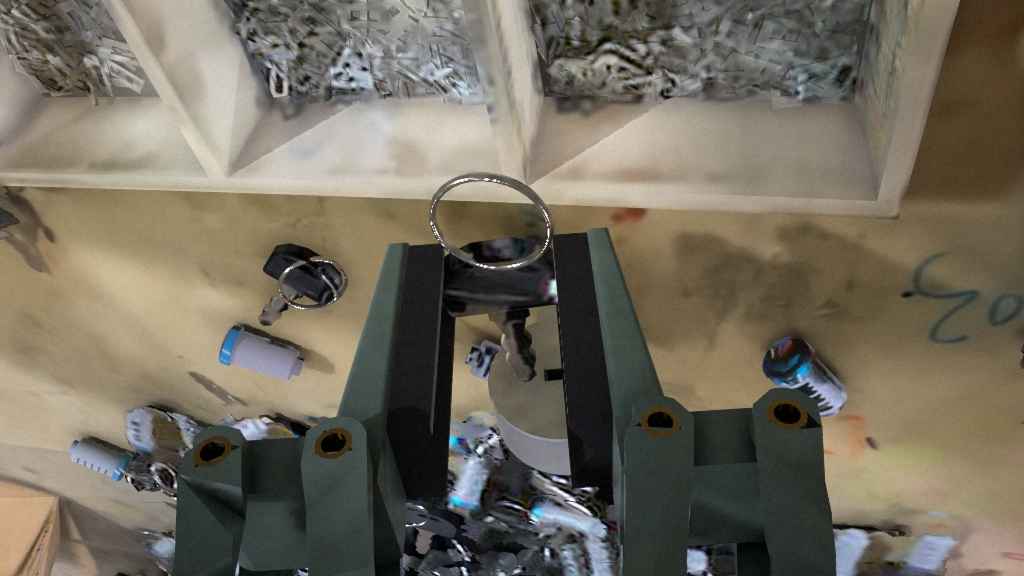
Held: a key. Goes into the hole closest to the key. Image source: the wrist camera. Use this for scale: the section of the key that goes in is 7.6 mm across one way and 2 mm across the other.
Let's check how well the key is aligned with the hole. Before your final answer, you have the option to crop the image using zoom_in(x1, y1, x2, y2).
zoom_in(390, 290, 590, 490)
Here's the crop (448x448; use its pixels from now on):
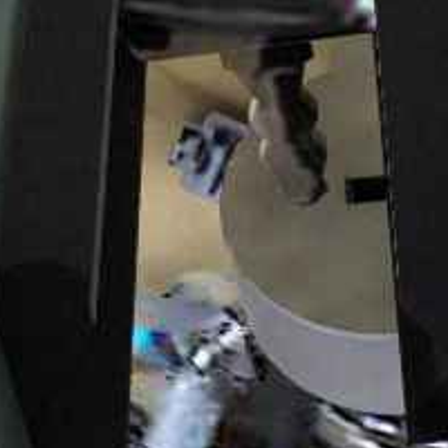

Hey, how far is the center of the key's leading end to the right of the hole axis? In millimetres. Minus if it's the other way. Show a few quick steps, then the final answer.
Leading end at (306, 198), hole at (387, 187)
Gap along the axis ≈ 12.0 mm
Pushed straight in, it lands at (319, 254)
Its miss has a component of 79.1 px left
Scale that way ≈ 8.06 px/mm
Offset = 79.1 / 8.06 = 9.8 mm
Answer: -9.8

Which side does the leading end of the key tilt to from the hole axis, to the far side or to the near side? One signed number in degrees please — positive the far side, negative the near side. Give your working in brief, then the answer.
If it were straight, the key would be seen about 36° from end-on
It's seen about 30° from end-on
Its rear end leans 36 - 30 = 6° to the near side, so its leading end points to the far side
Answer: +6

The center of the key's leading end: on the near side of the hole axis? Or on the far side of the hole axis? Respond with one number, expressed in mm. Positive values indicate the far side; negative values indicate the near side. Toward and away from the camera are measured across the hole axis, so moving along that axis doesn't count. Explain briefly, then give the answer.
Leading end at (306, 198), hole at (387, 187)
Gap along the axis ≈ 12.0 mm
Pushed straight in, it lands at (319, 254)
Its miss has a component of 52.6 px to the near side
Scale that way ≈ 6.64 px/mm
Offset = 52.6 / 6.64 = 7.9 mm
Answer: -7.9

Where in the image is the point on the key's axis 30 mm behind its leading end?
(268, 56)

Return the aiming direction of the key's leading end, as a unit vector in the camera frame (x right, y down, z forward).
[0.15, 0.58, 0.80]
